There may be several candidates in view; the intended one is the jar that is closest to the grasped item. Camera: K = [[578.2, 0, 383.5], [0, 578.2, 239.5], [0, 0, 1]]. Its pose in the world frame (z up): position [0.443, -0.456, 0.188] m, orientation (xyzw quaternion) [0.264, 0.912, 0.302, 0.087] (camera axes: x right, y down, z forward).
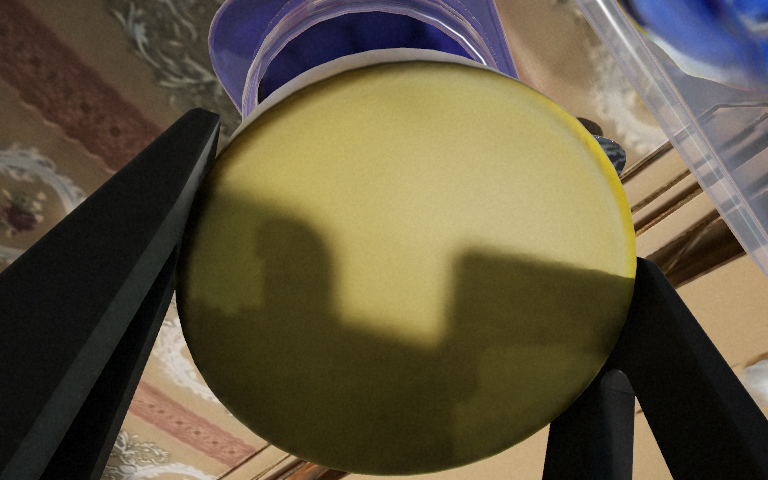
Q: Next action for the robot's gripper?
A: Swing the grasped item's back end 5° to the left and 14° further from the camera, pivoting on its leading end. Shift the grasped item 4 mm to the left. Then guide it straight on.
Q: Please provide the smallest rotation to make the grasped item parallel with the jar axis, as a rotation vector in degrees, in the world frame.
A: [-9, 11, 0]
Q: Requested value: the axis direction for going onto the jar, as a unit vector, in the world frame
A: [0.00, 0.00, -1.00]
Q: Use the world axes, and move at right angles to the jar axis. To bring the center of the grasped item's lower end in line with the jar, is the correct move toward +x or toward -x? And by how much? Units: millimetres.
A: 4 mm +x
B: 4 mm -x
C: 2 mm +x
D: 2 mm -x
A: A
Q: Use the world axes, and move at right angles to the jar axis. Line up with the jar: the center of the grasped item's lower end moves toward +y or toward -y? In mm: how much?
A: 2 mm -y
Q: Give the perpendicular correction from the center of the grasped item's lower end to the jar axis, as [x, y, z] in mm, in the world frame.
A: [3.5, -2.1, 0.0]
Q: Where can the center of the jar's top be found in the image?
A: x=374, y=138
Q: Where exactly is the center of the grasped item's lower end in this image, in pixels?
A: x=399, y=251
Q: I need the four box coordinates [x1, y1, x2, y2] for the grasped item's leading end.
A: [200, 48, 588, 408]
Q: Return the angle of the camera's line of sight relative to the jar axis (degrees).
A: 27
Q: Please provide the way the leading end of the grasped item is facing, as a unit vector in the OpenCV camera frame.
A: [-0.08, -0.39, 0.92]
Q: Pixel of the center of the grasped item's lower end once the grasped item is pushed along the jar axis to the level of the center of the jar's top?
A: x=395, y=138
